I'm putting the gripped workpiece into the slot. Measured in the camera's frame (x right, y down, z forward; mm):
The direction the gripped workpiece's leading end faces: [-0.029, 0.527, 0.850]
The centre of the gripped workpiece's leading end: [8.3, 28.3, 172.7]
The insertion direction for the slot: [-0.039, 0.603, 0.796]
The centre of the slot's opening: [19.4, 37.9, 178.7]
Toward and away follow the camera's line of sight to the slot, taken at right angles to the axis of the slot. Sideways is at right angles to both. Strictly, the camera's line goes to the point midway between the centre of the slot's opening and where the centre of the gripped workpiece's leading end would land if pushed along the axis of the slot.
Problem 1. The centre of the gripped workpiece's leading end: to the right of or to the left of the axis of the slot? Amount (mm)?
12.1 mm left
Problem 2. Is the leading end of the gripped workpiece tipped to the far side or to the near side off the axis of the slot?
Far side
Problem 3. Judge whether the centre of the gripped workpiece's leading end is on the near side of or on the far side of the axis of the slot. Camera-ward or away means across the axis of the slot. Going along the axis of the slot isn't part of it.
Far side
